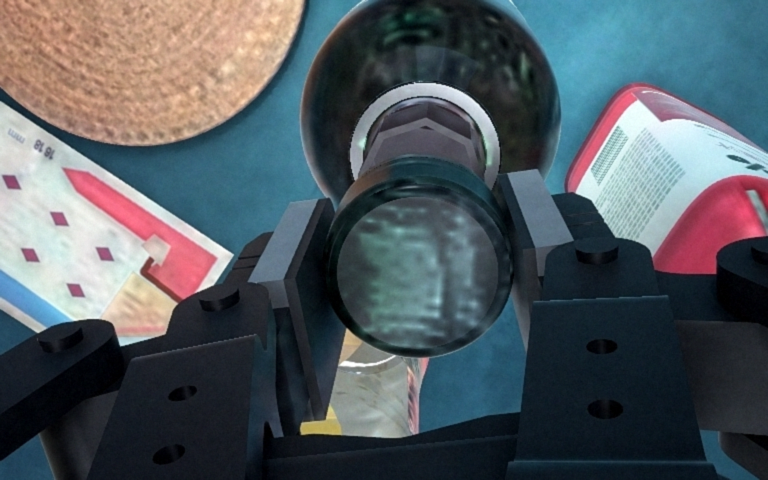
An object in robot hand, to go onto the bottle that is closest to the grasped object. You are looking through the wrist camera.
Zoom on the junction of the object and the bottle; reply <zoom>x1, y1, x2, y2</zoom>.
<zoom>280, 30, 560, 310</zoom>
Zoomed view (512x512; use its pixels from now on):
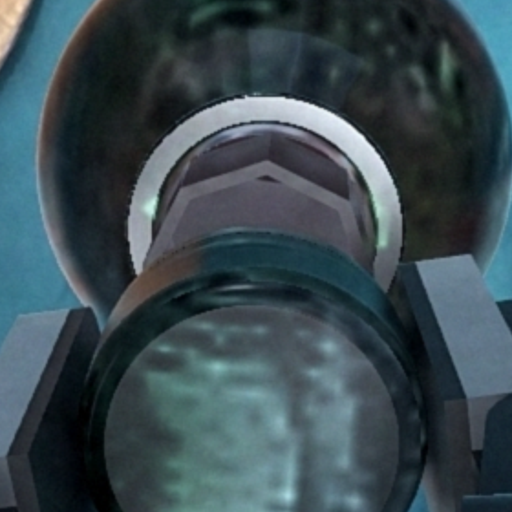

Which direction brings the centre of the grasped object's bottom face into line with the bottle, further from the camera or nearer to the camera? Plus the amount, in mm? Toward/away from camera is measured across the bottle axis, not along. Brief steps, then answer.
Leading end at (253, 378), bottle at (257, 275)
Gap along the axis ≈ 17.9 mm
Pushed straight on, it lands at (260, 318)
Its miss has a component of 42.7 px further from the camera
Scale that way ≈ 9.21 px/mm
Offset = 42.7 / 9.21 = 4.6 mm
Answer: 4.6 mm nearer

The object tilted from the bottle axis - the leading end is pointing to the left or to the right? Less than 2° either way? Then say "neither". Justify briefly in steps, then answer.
Leading end at (253, 378)
10 mm back along its center line: (252, 413)
If it were straight, that would be at (249, 419)
The difference has a component of 2.6 px to the right
At about 11.54 px/mm, that's 2.6 / 11.54 = 0.2 mm
Its rear end leans asin(0.2 / 10) = 1° that way, so its leading end points to the left
Answer: neither

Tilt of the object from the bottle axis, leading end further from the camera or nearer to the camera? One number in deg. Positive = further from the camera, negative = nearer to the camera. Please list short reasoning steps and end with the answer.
Leading end at (253, 378)
10 mm back along its center line: (252, 413)
If it were straight, that would be at (249, 419)
The difference has a component of 6.3 px nearer to the camera
At about 10.69 px/mm, that's 6.3 / 10.69 = 0.6 mm
Its rear end leans asin(0.6 / 10) = 3° that way, so its leading end points further from the camera
Answer: +3

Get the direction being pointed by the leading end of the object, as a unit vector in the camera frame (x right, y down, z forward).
[0.05, -0.30, 0.95]
